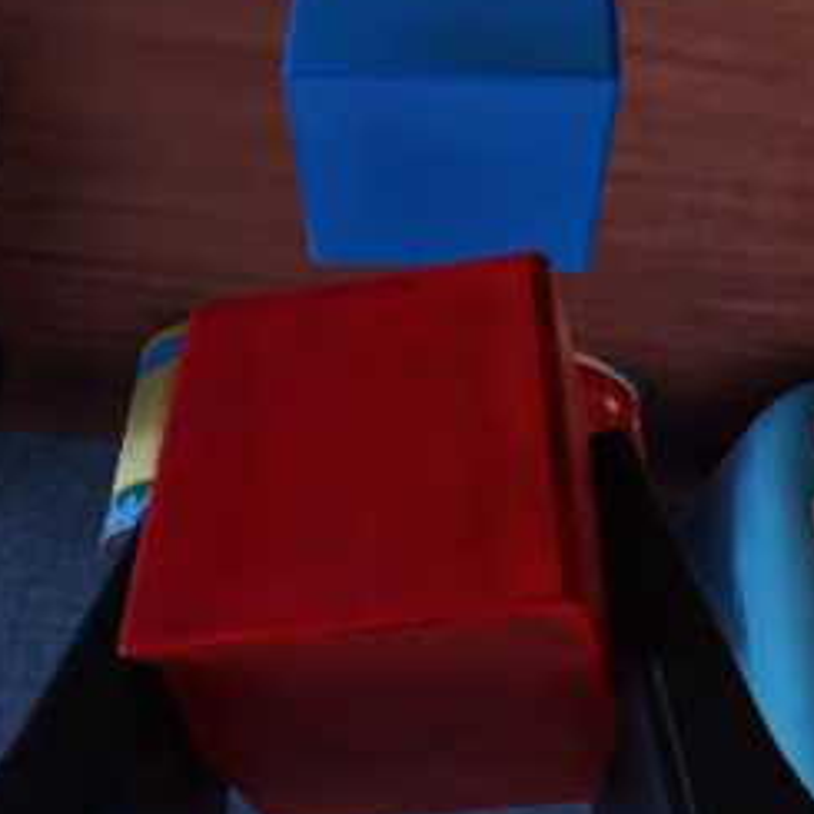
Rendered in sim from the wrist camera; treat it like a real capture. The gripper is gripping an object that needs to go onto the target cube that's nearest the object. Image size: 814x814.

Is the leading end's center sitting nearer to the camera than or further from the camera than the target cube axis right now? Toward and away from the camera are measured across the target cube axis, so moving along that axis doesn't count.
further

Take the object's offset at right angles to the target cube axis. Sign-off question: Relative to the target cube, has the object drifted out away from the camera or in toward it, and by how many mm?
Out away from the camera, 3.2 mm

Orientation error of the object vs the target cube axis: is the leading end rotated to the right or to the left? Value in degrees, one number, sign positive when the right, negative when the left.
-2

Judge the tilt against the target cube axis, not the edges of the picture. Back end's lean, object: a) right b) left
a

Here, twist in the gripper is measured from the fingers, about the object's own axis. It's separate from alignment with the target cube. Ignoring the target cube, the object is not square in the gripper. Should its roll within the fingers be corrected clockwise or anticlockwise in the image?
Clockwise

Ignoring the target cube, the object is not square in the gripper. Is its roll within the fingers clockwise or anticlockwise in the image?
Anticlockwise

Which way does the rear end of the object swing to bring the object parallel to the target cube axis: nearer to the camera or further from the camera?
further

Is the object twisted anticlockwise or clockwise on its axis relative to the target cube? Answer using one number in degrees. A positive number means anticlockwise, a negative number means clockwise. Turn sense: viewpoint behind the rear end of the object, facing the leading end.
13

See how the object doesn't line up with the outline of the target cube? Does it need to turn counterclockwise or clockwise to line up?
clockwise
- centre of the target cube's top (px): (450, 184)
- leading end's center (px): (408, 393)
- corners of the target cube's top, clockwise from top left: (276, 68), (628, 79), (590, 277), (310, 268)
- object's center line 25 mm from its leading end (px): (399, 673)
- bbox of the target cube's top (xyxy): [276, 68, 628, 277]
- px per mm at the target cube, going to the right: 10.6
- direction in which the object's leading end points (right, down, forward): [0.00, -0.71, 0.71]
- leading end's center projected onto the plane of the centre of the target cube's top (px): (421, 203)
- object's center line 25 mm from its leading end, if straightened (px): (387, 695)
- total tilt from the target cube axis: 10°
